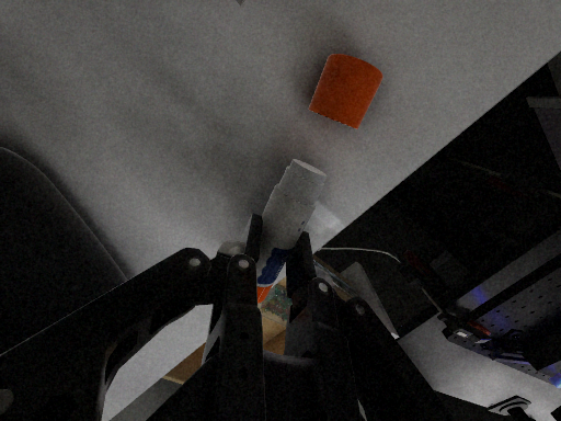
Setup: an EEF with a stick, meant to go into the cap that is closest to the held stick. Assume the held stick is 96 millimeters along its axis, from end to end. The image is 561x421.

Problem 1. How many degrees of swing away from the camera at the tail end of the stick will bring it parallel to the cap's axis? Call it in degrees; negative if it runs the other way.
+5
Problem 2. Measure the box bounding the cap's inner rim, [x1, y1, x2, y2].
[310, 110, 354, 128]
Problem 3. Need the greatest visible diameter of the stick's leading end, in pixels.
38 px
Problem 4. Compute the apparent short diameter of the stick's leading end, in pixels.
5 px
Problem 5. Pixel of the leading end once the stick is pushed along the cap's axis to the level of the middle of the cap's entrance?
[331, 118]
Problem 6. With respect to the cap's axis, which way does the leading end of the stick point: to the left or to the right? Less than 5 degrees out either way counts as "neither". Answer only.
neither
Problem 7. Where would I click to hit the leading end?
[310, 167]
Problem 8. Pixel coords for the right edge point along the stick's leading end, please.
[327, 175]
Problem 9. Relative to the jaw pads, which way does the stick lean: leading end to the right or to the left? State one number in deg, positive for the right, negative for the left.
0
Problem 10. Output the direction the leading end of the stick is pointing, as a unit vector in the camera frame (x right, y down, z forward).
[0.41, -0.84, -0.36]
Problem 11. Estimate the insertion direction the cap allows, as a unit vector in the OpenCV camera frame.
[0.34, -0.83, -0.44]
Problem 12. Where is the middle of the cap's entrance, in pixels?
[332, 119]
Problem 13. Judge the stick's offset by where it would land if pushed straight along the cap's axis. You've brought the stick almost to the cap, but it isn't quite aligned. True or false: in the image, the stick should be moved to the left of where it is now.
False
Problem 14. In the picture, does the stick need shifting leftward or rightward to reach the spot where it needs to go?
It needs shifting rightward.
